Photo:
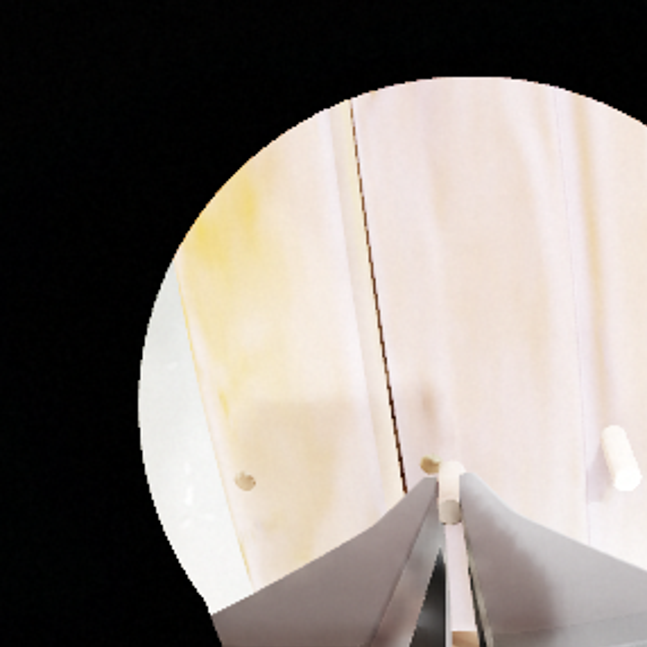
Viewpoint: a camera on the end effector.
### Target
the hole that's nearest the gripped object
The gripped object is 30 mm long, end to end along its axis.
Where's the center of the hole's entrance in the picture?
(431, 464)
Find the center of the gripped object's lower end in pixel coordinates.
(452, 472)
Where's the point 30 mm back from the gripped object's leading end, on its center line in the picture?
(450, 511)
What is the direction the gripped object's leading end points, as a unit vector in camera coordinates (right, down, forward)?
[0.02, 0.14, 0.99]
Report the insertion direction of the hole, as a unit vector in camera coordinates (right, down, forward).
[0.06, -0.14, 0.99]
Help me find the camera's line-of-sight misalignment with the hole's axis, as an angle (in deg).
29°
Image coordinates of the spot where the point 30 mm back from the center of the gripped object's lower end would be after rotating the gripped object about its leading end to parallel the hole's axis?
(442, 552)
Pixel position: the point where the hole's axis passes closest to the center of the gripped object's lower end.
(430, 473)
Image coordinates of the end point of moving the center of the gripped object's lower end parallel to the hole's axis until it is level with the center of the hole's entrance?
(453, 463)
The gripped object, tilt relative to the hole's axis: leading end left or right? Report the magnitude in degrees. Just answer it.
0°
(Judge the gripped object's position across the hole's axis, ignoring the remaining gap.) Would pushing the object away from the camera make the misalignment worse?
No
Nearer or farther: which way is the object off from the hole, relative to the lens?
Nearer
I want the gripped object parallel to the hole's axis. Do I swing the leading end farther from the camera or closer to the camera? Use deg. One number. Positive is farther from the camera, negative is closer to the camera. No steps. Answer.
-16
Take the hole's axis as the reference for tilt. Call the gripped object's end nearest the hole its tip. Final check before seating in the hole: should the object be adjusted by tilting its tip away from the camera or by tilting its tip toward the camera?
It should be adjusted by tilting its tip 16° toward the camera.
